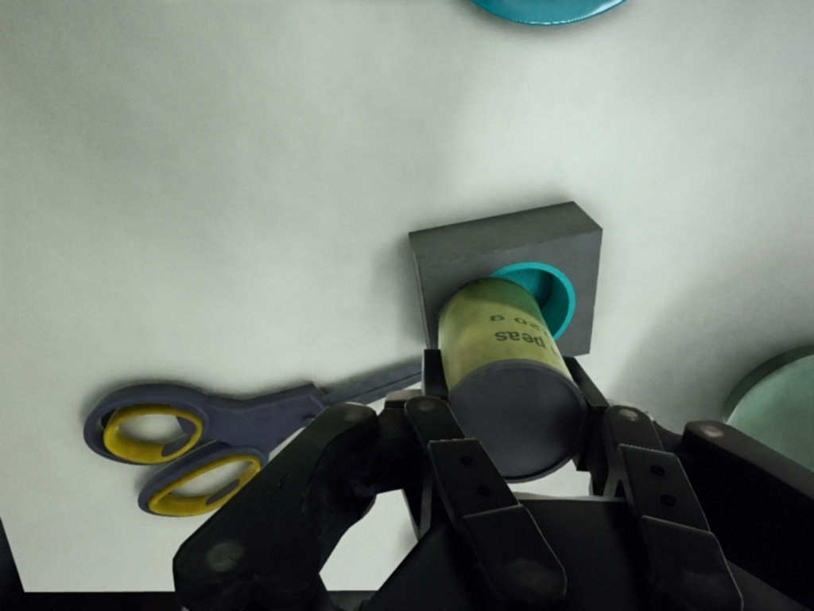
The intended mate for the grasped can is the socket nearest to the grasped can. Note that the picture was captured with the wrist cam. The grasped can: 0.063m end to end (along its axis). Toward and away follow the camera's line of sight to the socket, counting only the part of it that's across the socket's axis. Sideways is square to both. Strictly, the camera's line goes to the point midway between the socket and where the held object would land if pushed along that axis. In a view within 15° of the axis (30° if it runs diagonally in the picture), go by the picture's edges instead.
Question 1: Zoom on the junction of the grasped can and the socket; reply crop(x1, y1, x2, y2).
crop(320, 190, 650, 520)
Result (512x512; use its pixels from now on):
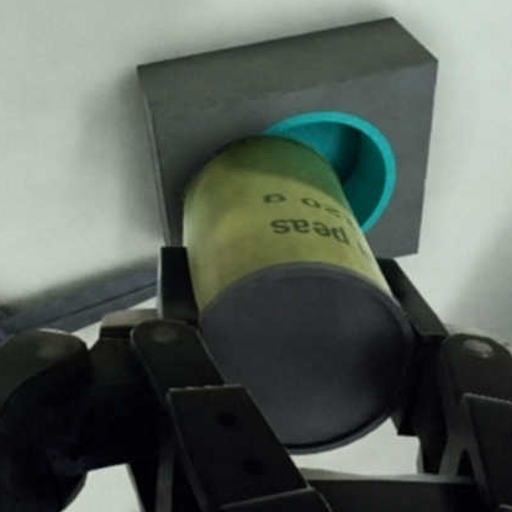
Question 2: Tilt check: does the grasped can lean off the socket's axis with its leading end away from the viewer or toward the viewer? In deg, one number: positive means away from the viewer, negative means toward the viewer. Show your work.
Leading end at x=262, y=212
50 mm back along its center line: x=292, y=328
If it were straight, that would be at x=326, y=358
The difference has a component of 35.8 px toward the viewer
At about 3.23 px/mm, that's 35.8 / 3.23 = 11.1 mm
Its rear end leans asin(11.1 / 50) = 13° that way, so its leading end points away from the viewer
Answer: 13
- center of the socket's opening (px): x=307, y=192
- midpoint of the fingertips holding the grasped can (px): x=269, y=291
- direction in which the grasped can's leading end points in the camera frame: [0.03, -0.43, 0.90]
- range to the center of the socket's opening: 20.5 cm
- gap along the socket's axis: 5.4 mm
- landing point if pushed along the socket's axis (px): x=256, y=199
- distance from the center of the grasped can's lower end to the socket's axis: 14.0 mm
